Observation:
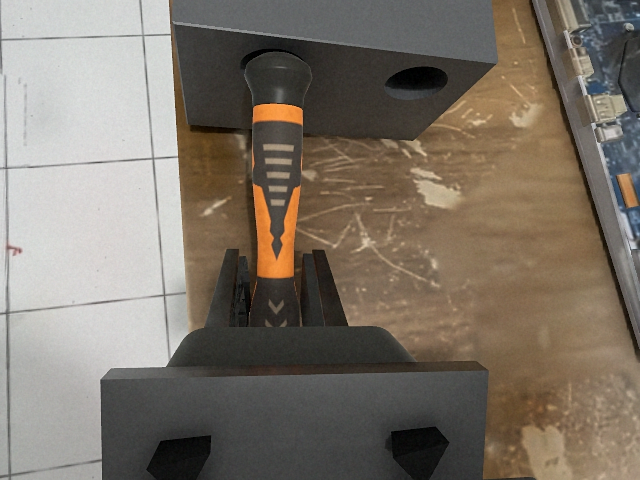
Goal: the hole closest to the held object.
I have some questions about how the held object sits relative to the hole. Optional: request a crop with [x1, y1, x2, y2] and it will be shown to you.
[80, 0, 440, 360]
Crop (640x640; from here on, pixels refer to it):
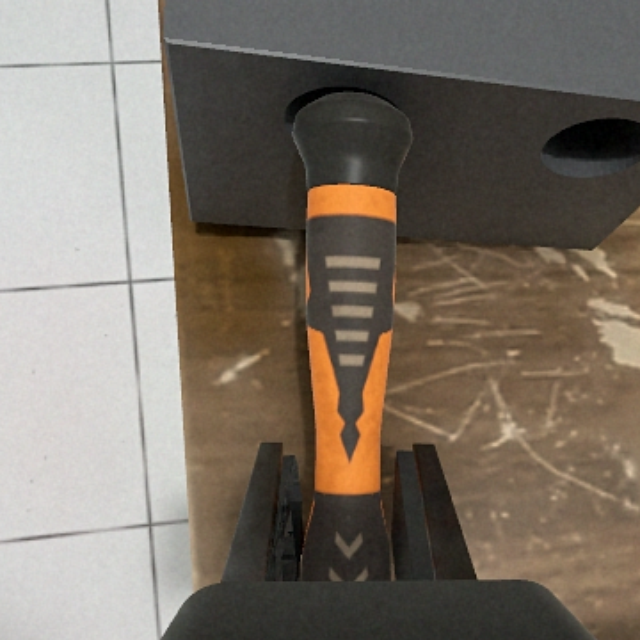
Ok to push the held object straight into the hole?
Not yet. Swing the held object's rear end 15° closer to the camera, pivoting on its leading end. Shift the held object 2 mm left and 9 mm farther from the camera. Then guide it straight in.
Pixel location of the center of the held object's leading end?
[353, 97]
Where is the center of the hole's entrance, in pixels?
[344, 123]
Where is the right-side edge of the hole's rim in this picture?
[403, 124]
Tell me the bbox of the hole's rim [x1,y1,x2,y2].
[283, 86, 403, 154]
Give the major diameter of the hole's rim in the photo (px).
121
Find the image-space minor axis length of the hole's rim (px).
68
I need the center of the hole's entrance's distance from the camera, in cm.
15.2 cm
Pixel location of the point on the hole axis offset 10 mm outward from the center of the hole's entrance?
[344, 173]
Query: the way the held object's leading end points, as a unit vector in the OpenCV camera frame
[0.02, -1.00, -0.07]
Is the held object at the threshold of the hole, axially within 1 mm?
yes
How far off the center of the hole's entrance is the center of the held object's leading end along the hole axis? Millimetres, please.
1 mm
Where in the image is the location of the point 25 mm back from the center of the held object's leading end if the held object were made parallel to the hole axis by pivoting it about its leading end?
[355, 235]
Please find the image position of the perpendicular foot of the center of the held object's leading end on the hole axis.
[344, 127]
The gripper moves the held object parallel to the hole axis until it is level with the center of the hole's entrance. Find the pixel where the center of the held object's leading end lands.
[353, 93]
